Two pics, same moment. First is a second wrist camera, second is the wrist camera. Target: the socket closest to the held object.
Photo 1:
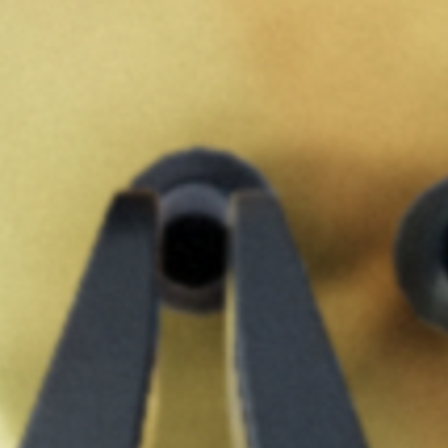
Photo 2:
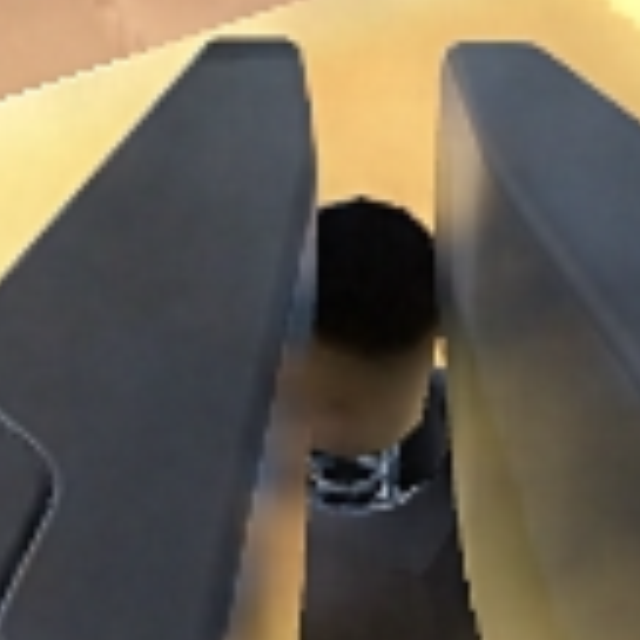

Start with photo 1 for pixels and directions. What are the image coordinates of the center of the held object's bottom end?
(193, 219)

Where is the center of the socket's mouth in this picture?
(195, 224)

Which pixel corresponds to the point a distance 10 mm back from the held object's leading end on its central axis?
(194, 245)

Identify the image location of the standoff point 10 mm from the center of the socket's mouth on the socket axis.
(188, 215)

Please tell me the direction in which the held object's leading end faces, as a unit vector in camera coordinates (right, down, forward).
[0.01, -0.23, 0.97]

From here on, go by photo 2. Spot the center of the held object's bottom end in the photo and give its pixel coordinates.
(347, 382)

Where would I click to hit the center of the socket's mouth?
(349, 427)

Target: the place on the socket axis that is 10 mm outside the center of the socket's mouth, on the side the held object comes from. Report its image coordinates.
(343, 283)

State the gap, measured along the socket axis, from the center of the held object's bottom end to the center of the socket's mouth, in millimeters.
3.0 mm

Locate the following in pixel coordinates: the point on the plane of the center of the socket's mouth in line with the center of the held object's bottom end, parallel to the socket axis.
(348, 423)

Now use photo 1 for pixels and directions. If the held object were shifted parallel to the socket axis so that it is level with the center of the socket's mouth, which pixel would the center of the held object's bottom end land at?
(195, 222)

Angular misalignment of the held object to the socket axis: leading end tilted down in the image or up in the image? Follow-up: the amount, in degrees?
up, 19 degrees

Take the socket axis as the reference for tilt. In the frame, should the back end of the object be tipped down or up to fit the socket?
up

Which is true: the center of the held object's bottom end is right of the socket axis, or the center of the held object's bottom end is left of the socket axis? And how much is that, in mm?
0.0 mm

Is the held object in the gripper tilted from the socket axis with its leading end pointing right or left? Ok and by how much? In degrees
left, 4 degrees

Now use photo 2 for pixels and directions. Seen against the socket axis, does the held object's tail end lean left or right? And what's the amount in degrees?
right, 5 degrees

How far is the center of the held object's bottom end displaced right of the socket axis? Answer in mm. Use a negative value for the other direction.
0.0
